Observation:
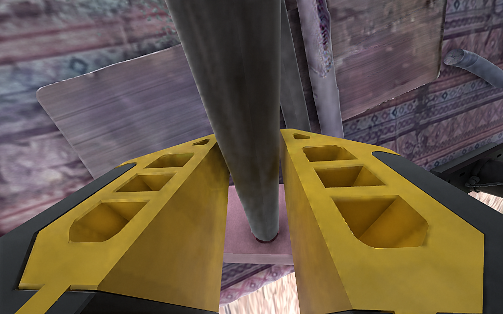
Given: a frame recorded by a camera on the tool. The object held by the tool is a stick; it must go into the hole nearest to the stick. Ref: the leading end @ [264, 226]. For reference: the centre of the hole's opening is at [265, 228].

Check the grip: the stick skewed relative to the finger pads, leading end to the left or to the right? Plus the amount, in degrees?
0 degrees
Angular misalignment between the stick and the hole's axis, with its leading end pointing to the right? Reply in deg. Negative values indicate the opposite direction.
-1
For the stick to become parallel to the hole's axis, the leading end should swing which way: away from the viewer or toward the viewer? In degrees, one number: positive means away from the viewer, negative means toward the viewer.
-3
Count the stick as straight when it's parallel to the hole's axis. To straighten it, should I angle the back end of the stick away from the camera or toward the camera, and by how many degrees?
Away from the camera, 3 degrees
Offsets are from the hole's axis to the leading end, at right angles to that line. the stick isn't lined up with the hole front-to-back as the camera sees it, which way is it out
forward, toward the camera
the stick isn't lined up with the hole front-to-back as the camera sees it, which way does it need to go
back, away from the camera
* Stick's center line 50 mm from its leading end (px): [259, 198]
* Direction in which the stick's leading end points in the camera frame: [0.12, 0.63, 0.77]
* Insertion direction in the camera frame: [0.15, 0.67, 0.73]
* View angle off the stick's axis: 18 degrees
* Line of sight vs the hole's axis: 20 degrees
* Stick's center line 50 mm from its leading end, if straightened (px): [257, 194]
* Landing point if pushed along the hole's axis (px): [265, 230]
